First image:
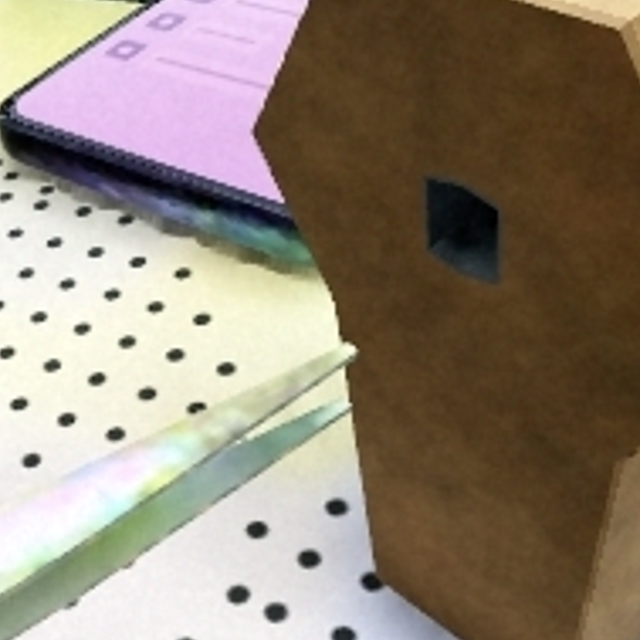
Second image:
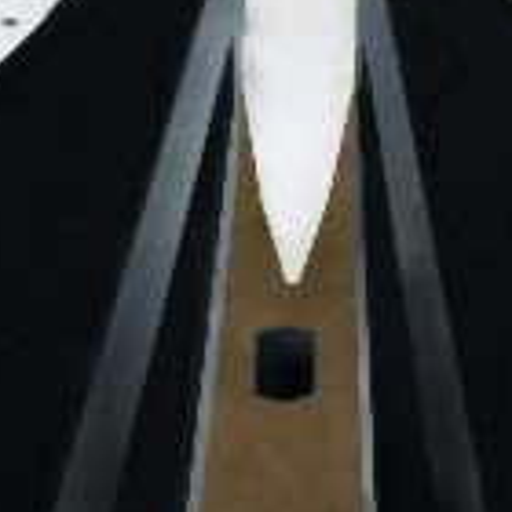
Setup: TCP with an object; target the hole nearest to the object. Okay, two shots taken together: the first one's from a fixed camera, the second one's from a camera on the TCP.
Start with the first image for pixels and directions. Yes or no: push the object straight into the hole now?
No. Tilt the object's back end 6 deg down in the image and 8 deg away from the camera, pivoting on its leading end. Move the object 4 mm up in the image and 6 mm toward the camera. Then slide it straight in.
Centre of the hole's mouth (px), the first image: [461, 229]
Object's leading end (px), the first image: [349, 377]
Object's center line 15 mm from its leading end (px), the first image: [206, 457]
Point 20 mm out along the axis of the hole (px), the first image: [273, 361]
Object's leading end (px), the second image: [293, 252]
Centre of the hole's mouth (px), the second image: [285, 363]
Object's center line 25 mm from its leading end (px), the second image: [295, 187]
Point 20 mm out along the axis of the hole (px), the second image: [288, 291]
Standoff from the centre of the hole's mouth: 12 mm
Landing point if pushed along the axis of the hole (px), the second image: [291, 297]
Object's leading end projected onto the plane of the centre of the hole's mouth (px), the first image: [455, 300]

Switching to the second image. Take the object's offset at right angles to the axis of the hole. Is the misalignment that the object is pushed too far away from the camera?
Yes

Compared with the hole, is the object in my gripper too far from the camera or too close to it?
It's too far from the camera.
